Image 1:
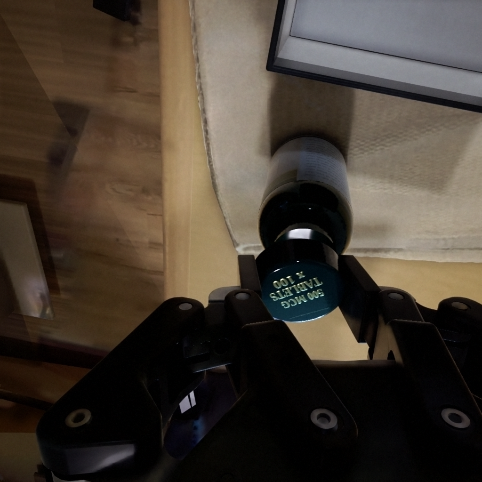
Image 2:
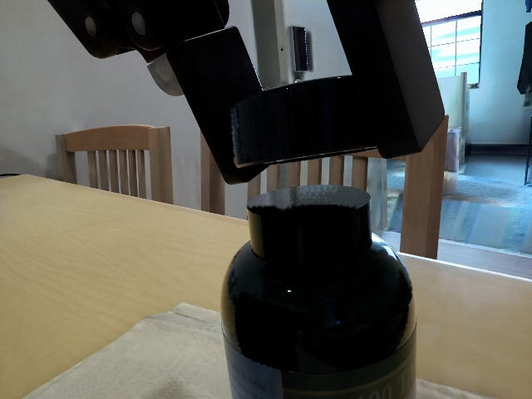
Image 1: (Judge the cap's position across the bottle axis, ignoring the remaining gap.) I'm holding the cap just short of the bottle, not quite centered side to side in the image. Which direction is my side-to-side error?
Leftward.
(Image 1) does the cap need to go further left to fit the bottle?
no
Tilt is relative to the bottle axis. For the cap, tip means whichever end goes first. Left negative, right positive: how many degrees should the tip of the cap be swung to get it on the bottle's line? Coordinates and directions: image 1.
8°
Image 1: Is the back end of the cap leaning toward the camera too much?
No
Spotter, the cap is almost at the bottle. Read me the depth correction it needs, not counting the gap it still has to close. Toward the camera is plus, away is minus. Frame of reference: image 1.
+1.0 mm
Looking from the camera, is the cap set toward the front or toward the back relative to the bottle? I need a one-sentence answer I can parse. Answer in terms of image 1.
It is set toward the back.
